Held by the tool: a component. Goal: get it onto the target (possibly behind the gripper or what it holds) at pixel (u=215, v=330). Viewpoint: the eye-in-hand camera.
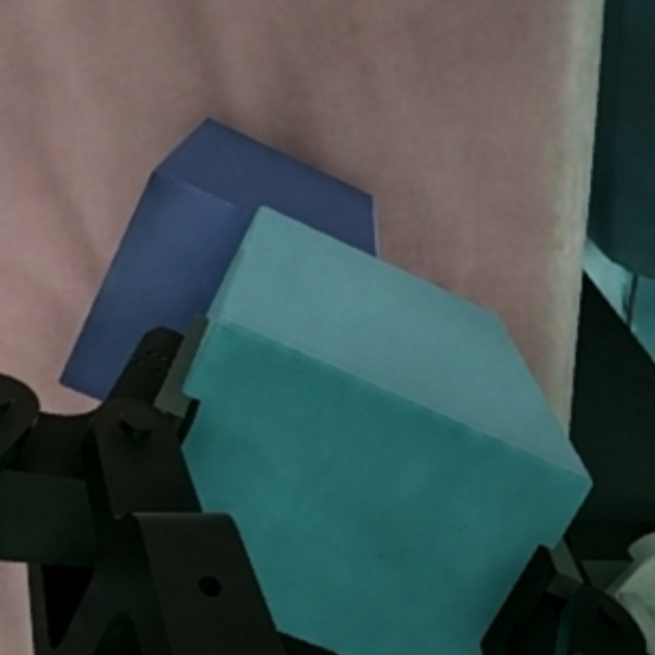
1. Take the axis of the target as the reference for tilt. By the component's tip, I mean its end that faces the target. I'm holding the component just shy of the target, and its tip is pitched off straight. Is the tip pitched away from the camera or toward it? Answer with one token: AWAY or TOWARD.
AWAY
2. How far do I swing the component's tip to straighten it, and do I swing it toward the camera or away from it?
4°, toward the camera
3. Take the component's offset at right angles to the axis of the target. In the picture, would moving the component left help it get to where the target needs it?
Yes
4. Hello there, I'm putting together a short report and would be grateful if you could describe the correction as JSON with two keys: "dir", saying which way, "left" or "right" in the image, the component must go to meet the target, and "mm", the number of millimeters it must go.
{"dir": "left", "mm": 31.4}
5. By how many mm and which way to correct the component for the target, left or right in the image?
31.4 mm left
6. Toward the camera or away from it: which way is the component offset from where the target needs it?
Away
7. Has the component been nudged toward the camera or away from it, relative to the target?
Away from it
